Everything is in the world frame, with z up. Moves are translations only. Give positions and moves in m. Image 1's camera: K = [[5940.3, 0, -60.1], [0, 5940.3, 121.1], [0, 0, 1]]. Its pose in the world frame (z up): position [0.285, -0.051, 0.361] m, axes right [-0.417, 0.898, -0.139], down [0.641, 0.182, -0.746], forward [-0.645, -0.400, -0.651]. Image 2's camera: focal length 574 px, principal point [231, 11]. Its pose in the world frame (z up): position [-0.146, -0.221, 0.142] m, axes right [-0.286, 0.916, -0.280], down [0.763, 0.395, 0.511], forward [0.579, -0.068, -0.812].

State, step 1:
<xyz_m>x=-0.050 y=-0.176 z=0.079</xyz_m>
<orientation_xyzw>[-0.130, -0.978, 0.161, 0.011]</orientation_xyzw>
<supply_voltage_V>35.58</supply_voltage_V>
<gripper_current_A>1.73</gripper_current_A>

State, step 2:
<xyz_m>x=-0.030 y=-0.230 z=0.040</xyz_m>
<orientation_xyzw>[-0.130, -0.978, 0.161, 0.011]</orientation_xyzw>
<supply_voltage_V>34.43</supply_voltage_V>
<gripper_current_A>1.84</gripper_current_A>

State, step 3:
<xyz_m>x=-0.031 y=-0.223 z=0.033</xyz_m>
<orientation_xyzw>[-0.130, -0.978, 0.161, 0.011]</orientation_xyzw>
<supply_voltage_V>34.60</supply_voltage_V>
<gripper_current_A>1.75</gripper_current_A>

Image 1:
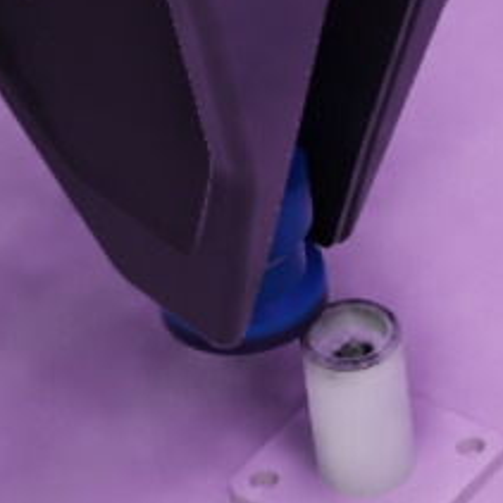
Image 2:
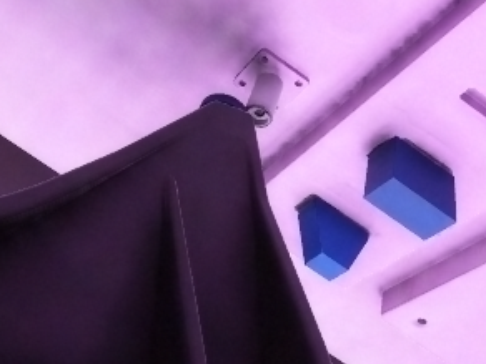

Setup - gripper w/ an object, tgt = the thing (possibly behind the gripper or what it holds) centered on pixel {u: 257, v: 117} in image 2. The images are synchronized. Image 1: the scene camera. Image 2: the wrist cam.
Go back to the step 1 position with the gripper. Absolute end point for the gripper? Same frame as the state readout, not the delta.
x=-0.050 y=-0.176 z=0.079
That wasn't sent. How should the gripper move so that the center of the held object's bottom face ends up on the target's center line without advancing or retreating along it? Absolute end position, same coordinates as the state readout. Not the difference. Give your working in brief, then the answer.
Now at x=-0.031 y=-0.223 z=0.033
Move by x=-0.001 y=0.009 z=0.000
x: -0.031 - 0.001 = -0.032
y: -0.223 + 0.009 = -0.214
z: 0.033 + 0.000 = 0.033
Answer: x=-0.032 y=-0.214 z=0.033
